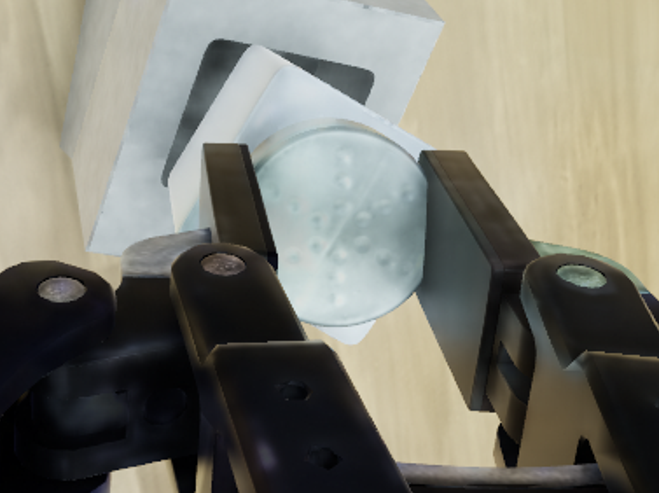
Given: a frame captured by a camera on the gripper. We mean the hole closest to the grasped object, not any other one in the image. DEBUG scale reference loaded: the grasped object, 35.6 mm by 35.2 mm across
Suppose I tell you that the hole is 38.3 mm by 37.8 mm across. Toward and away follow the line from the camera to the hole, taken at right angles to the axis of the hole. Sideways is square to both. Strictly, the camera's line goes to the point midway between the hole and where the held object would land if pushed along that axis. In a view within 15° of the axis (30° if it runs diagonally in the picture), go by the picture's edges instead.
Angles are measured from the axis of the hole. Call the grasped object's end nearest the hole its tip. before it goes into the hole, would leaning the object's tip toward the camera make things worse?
no
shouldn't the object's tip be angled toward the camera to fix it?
yes
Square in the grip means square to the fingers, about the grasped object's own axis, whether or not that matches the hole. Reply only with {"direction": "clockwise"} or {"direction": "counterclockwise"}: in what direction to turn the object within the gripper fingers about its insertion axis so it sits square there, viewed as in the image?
{"direction": "counterclockwise"}
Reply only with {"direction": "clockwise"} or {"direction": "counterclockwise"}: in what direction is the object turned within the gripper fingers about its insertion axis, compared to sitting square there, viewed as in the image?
{"direction": "clockwise"}
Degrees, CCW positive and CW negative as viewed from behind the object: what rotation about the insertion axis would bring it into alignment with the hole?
16°
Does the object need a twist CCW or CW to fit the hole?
It needs a 16° twist CCW.
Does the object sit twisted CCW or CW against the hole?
It sits twisted 16° CW.
